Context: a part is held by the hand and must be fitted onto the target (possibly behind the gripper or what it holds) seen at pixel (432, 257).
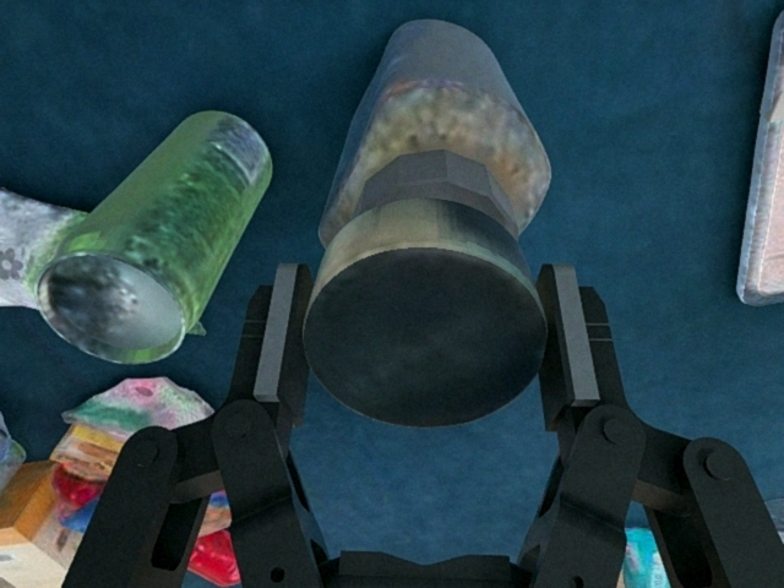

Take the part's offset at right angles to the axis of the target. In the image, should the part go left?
No
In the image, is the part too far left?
Yes
